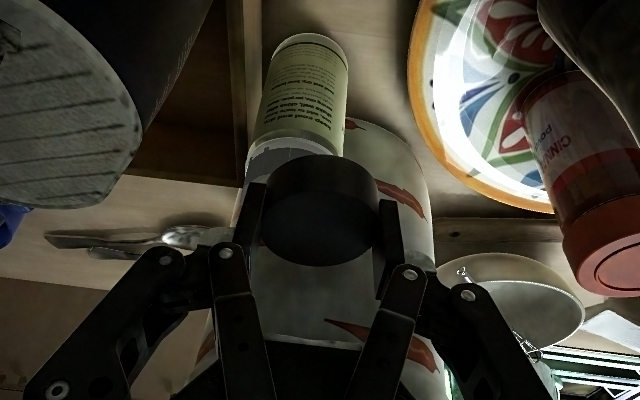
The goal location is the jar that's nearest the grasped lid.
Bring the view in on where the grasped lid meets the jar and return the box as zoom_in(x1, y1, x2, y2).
zoom_in(170, 50, 450, 330)
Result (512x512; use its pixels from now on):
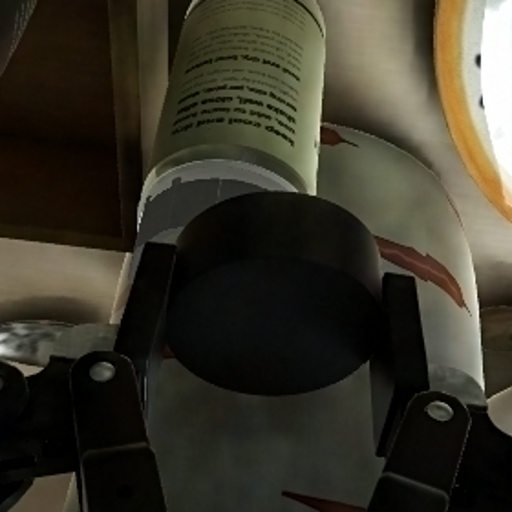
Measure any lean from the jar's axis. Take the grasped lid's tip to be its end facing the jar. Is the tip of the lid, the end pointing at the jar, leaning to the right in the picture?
No
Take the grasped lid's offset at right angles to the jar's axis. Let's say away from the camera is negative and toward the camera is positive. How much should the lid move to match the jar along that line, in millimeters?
-11.8 mm
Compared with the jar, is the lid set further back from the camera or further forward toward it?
Further forward
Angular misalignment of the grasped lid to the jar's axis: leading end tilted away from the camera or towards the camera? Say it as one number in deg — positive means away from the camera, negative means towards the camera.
3
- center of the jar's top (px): (216, 285)
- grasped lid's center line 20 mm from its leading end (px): (272, 334)
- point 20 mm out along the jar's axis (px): (206, 351)
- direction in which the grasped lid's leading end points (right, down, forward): [0.03, -0.73, 0.68]
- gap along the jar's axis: 2.2 mm
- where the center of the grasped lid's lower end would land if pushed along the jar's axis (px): (275, 261)
